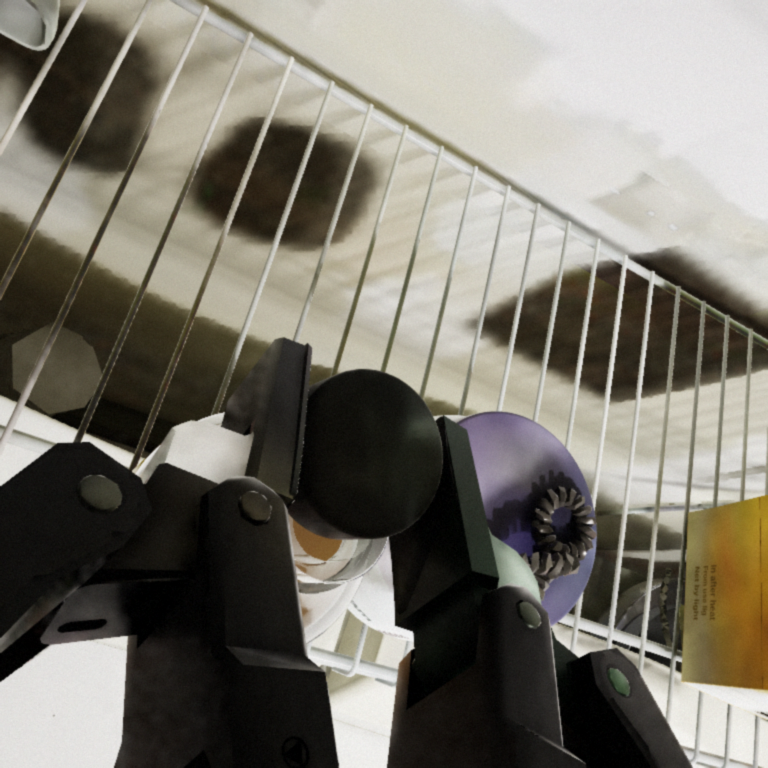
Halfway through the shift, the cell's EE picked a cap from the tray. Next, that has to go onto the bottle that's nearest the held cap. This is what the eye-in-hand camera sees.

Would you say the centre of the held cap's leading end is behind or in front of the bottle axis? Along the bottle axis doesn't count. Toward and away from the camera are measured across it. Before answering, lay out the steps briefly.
Leading end at (342, 458), bottle at (338, 520)
Gap along the axis ≈ 9.8 mm
Pushed straight on, it lands at (323, 464)
Its miss has a component of 4.8 px toward the viewer
Scale that way ≈ 4.61 px/mm
Offset = 4.8 / 4.61 = 1.0 mm
So: In front
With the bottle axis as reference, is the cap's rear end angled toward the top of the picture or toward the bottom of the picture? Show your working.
Leading end at (342, 458)
10 mm back along its center line: (368, 452)
If it were straight, that would be at (365, 451)
The difference has a component of 1.8 px toward the bottom of the picture
At about 5.67 px/mm, that's 1.8 / 5.67 = 0.3 mm
Its rear end leans asin(0.3 / 10) = 2° that way, so its leading end points toward the top of the picture
So: Down
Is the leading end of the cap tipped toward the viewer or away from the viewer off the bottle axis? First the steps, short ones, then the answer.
If it were straight, the cap would be seen about 25° from end-on
It's seen about 27° from end-on
Its rear end leans 27 - 25 = 2° away from the viewer, so its leading end points toward the viewer
So: Toward
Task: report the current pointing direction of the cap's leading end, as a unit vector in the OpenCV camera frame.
[-0.50, 0.19, 0.85]
